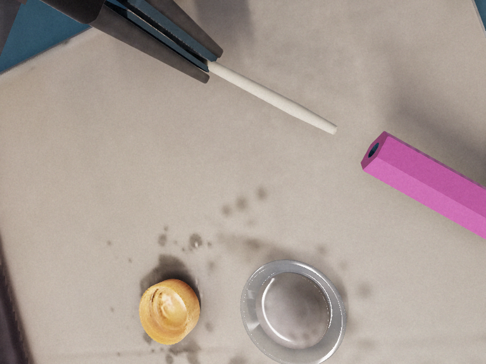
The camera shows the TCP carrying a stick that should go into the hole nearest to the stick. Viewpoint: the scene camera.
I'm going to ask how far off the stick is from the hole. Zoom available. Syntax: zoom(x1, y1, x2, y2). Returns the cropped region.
zoom(280, 80, 400, 200)
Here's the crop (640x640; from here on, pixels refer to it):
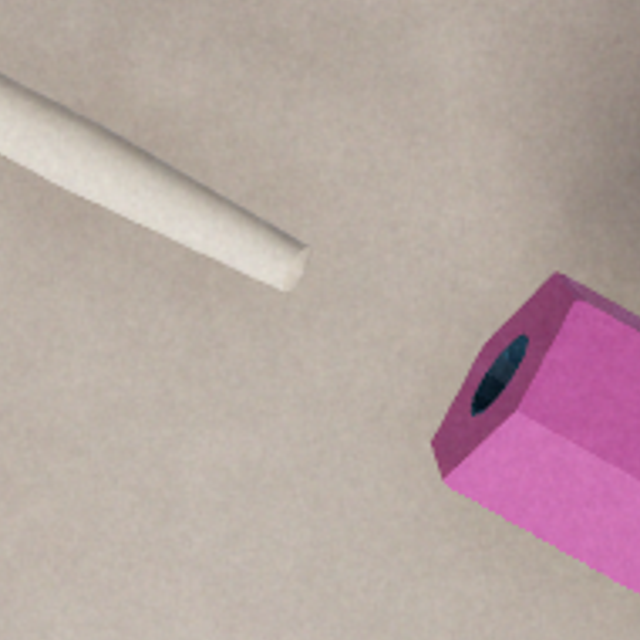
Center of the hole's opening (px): (498, 375)
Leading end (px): (302, 272)
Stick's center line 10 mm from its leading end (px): (174, 204)
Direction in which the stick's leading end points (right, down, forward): [0.72, 0.52, -0.45]
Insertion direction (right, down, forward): [0.87, 0.50, -0.03]
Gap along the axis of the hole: 14.5 mm
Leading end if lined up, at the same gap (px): (303, 265)
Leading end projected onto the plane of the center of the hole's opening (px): (501, 384)
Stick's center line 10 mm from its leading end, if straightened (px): (166, 195)
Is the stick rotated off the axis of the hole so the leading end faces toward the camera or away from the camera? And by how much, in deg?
25.9° toward
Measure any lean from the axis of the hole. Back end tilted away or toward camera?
away
